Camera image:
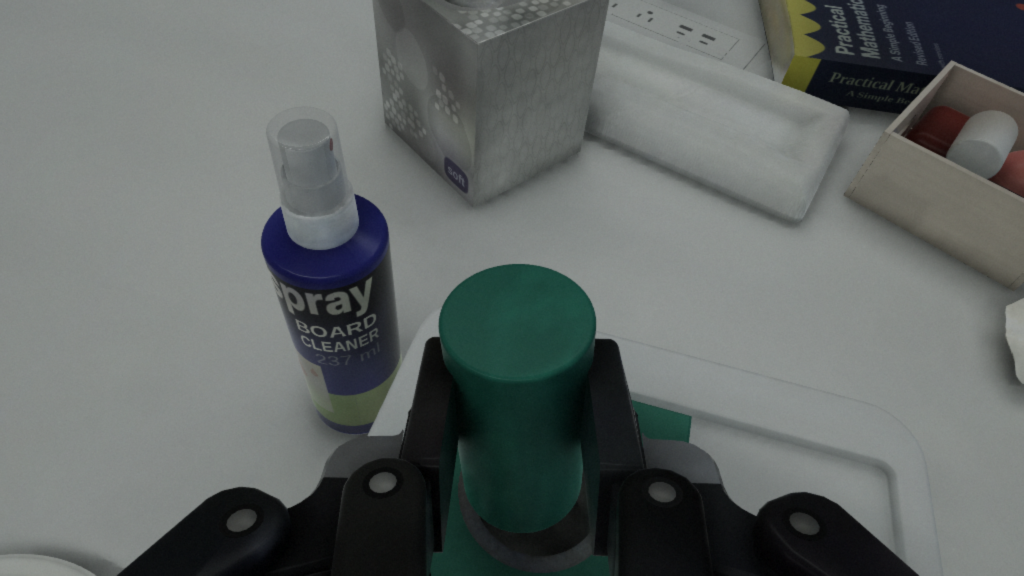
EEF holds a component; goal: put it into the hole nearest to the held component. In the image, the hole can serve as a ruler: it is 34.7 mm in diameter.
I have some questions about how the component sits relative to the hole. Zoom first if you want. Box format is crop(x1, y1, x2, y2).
crop(280, 166, 690, 576)
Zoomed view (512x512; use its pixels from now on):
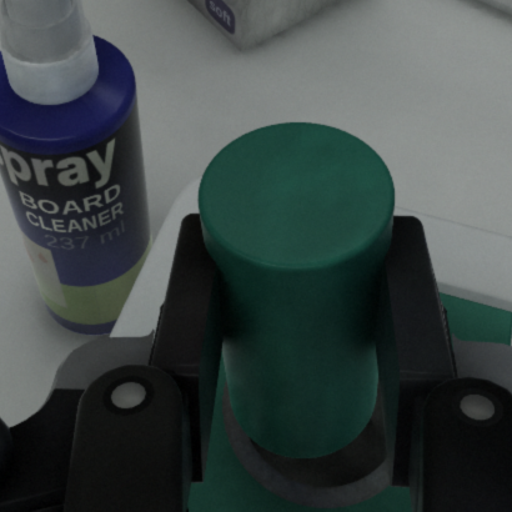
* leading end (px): (303, 388)
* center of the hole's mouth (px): (322, 403)
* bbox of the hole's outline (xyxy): [241, 328, 401, 487]
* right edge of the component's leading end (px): (375, 403)
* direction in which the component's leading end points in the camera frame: [0.03, 0.70, 0.71]
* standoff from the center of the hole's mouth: 13.9 mm
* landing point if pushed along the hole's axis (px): (297, 413)

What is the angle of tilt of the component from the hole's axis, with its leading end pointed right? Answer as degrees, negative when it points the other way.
+7.0

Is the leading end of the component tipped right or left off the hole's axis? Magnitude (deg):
right, 7.0 degrees

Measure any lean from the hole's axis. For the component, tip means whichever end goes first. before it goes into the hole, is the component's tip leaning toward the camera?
yes

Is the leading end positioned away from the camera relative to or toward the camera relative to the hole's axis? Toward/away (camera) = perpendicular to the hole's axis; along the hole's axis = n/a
toward

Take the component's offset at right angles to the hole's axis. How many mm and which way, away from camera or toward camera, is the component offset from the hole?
3.7 mm toward the camera.
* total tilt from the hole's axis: 8.6 degrees
